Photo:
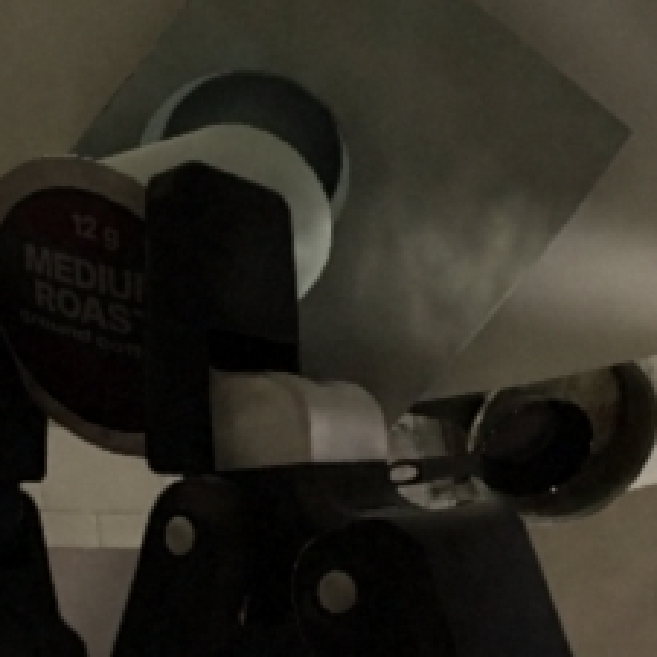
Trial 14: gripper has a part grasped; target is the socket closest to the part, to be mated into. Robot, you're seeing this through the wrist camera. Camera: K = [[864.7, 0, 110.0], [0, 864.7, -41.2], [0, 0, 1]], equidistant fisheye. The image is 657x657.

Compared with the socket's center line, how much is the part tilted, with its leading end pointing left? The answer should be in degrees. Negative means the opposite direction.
-25
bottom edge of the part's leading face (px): x=252, y=302
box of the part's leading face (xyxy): [163, 121, 334, 301]
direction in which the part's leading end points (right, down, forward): [0.61, -0.10, 0.79]
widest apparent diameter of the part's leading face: 191 px
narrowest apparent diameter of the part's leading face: 158 px
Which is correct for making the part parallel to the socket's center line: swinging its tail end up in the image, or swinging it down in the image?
up
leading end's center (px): x=244, y=215
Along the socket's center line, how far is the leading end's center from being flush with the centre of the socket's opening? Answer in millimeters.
Hard to tell when looking along the axis: probably 0 to 18 mm. A side view would help.
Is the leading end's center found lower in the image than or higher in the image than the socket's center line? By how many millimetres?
6.4 mm lower
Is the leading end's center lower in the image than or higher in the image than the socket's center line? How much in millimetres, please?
6.4 mm lower
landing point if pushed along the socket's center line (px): x=247, y=207
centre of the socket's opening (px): x=240, y=174
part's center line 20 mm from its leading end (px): x=185, y=254
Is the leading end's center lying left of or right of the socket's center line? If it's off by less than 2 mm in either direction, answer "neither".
neither
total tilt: 28°
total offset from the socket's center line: 6.5 mm
